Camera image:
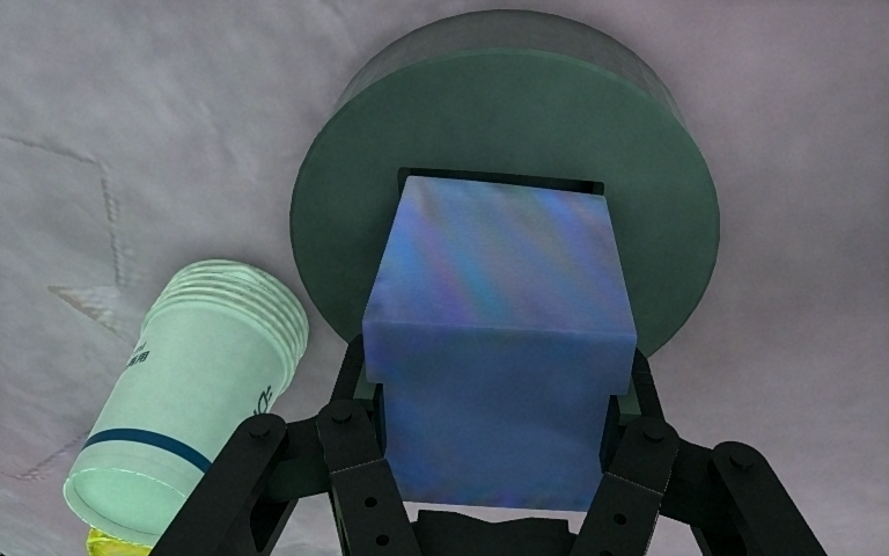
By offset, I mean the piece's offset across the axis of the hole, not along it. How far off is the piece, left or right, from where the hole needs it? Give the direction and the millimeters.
0.8 mm right

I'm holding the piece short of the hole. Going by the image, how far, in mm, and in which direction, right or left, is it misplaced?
0.8 mm, right

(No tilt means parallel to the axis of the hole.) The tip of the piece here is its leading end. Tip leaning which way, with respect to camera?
Away from the camera.

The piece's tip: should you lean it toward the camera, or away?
toward

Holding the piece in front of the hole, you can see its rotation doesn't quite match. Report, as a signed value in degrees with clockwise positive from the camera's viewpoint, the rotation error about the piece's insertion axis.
+2 degrees

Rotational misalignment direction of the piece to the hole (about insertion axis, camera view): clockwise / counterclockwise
clockwise
